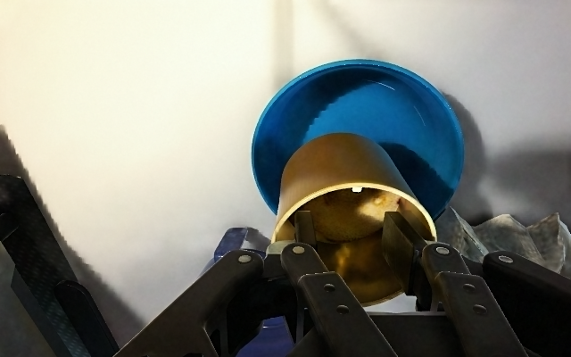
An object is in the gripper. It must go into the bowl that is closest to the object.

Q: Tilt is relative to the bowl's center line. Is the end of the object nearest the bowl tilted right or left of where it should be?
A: left
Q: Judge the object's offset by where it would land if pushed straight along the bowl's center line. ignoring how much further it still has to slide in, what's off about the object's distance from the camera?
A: it's too far
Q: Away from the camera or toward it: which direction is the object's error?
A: Away from the camera.
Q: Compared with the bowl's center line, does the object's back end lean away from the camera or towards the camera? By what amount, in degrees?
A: Away, 3°
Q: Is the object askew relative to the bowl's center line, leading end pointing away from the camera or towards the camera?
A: Towards
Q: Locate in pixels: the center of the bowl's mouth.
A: [351, 167]
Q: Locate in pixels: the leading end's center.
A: [337, 185]
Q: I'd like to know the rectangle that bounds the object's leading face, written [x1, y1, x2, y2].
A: [281, 132, 394, 229]
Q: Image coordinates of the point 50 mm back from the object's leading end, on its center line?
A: [350, 246]
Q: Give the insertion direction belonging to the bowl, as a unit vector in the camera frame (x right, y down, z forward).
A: [0.17, -0.47, 0.86]
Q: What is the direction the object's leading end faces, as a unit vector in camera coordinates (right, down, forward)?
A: [0.01, -0.52, 0.85]
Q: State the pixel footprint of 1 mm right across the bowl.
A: 1.8
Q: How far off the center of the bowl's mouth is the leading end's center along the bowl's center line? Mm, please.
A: 6.9 mm
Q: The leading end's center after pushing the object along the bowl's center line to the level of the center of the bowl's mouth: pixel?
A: [338, 179]
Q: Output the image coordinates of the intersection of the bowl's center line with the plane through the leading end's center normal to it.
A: [351, 173]
